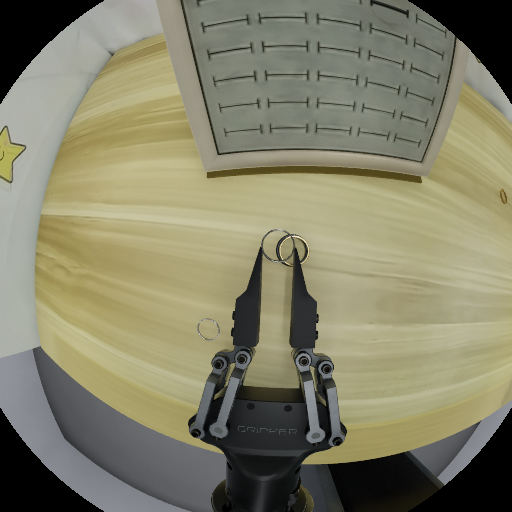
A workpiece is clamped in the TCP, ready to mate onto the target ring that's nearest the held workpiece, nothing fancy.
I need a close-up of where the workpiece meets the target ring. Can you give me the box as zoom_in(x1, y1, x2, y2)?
zoom_in(190, 190, 310, 310)
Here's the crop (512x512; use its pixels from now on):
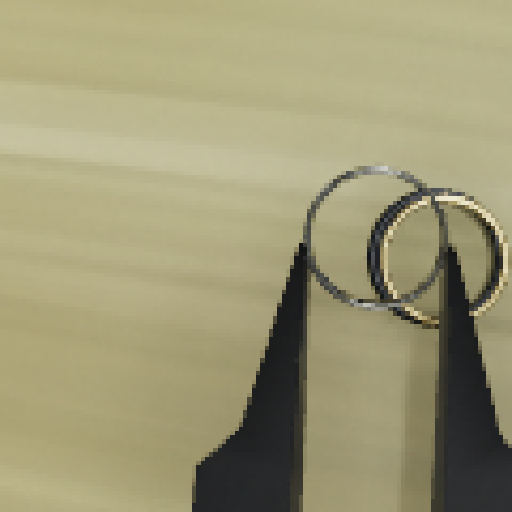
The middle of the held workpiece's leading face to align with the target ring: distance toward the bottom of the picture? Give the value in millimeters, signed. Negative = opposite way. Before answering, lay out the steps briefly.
Leading end at (376, 237), target ring at (446, 259)
Gap along the axis ≈ 14.0 mm
Pushed straight on, it lands at (374, 243)
Its miss has a component of 16.6 px toward the top of the picture
Scale that way ≈ 6.18 px/mm
Offset = 16.6 / 6.18 = 2.7 mm
Answer: +2.7
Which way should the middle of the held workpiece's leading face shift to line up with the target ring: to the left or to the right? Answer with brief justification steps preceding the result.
Leading end at (376, 237), target ring at (446, 259)
Gap along the axis ≈ 14.0 mm
Pushed straight on, it lands at (374, 243)
Its miss has a component of 71.0 px to the left
Scale that way ≈ 6.16 px/mm
Offset = 71.0 / 6.16 = 11.5 mm
Answer: Right
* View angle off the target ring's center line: 6 degrees
